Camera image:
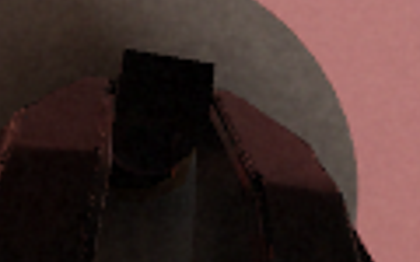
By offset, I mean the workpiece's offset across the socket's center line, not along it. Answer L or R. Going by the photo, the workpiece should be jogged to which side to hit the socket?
L
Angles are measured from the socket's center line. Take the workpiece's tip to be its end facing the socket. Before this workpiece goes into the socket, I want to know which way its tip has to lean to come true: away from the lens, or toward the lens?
Toward the lens
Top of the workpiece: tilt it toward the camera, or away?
Away
